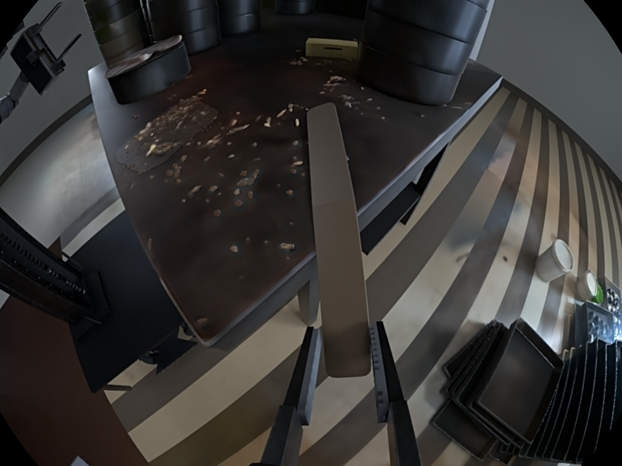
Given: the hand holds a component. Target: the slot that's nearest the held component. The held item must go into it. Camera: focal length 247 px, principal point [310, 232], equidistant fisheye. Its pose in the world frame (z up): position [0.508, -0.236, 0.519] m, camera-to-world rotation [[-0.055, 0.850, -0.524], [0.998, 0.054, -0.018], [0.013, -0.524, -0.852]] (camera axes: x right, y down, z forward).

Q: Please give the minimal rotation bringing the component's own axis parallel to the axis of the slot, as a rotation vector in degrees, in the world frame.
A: [0, -5, -10]
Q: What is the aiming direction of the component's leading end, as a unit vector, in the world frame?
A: [-0.99, -0.11, 0.09]
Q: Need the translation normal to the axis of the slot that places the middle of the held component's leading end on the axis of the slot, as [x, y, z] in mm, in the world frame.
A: [0.2, 2.6, -2.3]
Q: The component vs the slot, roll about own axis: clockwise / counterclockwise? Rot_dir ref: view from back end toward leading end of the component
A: Counterclockwise
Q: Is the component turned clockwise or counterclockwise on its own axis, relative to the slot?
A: Counterclockwise
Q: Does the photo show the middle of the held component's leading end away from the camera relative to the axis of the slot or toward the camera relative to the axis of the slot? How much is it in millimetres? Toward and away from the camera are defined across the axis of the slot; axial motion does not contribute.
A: Toward, 2.0 mm
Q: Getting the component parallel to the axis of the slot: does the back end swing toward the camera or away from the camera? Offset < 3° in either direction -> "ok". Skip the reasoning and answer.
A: Toward
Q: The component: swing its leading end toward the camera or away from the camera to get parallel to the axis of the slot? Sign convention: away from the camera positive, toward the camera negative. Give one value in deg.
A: 4
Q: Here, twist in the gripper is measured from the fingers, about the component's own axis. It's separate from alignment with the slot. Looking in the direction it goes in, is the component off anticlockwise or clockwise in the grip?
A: anticlockwise
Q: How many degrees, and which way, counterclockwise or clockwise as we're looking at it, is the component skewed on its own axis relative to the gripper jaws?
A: 12 degrees counterclockwise
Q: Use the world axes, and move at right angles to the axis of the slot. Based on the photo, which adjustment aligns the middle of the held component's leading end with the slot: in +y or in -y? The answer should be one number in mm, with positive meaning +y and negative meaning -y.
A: 2.6
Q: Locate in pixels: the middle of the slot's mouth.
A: [333, 48]
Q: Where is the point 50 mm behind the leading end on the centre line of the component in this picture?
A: [324, 138]
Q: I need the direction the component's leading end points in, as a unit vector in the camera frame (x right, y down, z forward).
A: [-0.05, -0.90, 0.44]
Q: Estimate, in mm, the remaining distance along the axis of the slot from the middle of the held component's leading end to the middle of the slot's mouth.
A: Unclear at this size: about 198 to 246 mm. A closer look would settle it.
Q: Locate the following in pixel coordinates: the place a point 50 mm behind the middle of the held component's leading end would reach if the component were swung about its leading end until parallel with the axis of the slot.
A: [314, 134]
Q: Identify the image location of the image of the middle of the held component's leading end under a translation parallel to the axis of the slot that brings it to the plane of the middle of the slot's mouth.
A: [331, 47]
